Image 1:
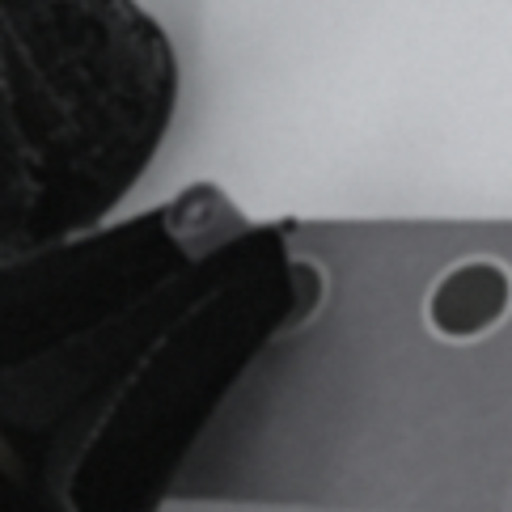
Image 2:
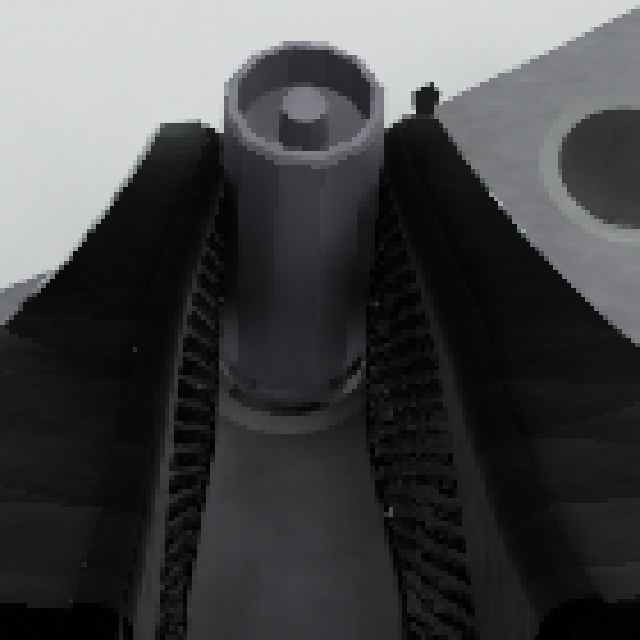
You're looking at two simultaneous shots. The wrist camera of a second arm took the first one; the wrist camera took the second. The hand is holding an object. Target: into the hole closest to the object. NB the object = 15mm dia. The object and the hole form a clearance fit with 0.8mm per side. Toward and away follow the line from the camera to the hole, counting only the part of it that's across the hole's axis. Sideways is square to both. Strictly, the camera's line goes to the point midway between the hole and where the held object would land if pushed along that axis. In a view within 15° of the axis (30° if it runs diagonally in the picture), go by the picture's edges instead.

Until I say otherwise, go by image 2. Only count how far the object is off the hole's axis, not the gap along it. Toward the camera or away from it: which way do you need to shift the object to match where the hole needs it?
Away

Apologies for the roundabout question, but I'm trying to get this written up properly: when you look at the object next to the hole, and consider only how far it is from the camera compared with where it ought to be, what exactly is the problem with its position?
It's too close to the camera

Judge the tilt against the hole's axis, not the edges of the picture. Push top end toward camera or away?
toward
